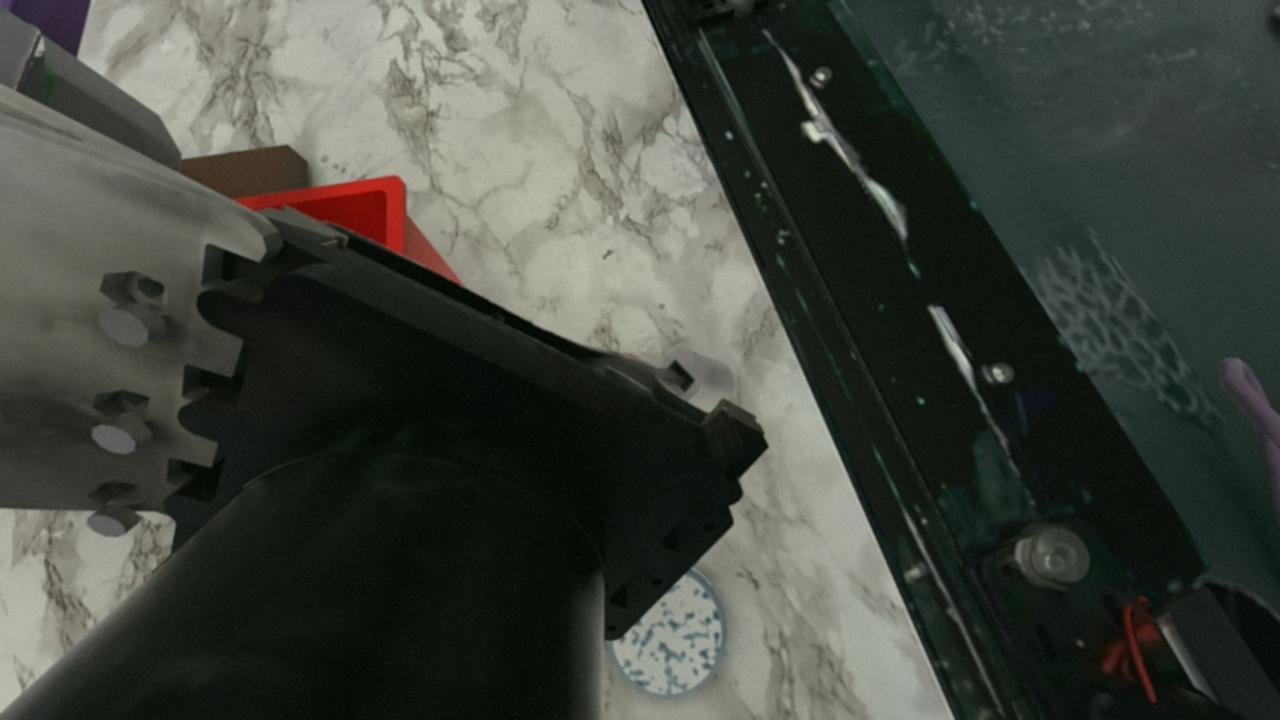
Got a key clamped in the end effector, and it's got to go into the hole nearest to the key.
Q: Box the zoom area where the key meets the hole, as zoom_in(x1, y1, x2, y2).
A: zoom_in(620, 330, 720, 430)
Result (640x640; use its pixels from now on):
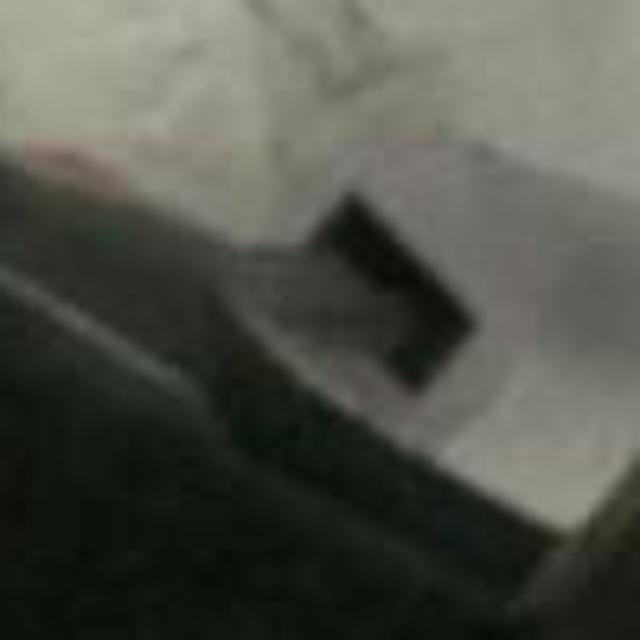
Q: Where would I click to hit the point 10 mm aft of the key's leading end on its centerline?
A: (301, 299)
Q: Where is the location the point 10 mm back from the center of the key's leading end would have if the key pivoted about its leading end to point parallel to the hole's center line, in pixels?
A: (301, 281)
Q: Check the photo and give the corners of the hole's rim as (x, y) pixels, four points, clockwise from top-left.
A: (357, 200), (467, 317), (409, 385), (302, 267)
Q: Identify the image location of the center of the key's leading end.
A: (368, 298)
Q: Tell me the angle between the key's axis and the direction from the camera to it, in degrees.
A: 30°
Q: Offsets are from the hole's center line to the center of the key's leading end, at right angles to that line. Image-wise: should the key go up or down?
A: Up
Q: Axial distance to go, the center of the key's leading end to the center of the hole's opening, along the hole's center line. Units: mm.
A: 1.5 mm
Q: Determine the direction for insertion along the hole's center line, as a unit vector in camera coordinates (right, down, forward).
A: [0.58, 0.16, 0.80]
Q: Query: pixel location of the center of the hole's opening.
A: (383, 291)
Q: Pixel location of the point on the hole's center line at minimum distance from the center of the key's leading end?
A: (373, 289)
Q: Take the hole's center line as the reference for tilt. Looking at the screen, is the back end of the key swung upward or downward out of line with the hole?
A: downward
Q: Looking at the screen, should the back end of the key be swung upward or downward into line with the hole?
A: upward
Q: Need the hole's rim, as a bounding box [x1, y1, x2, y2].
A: [302, 200, 467, 385]
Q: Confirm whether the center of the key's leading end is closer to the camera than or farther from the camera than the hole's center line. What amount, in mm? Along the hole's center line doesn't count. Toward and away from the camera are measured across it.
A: farther, 0.2 mm
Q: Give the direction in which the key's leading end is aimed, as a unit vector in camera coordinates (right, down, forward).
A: [0.59, 0.03, 0.81]
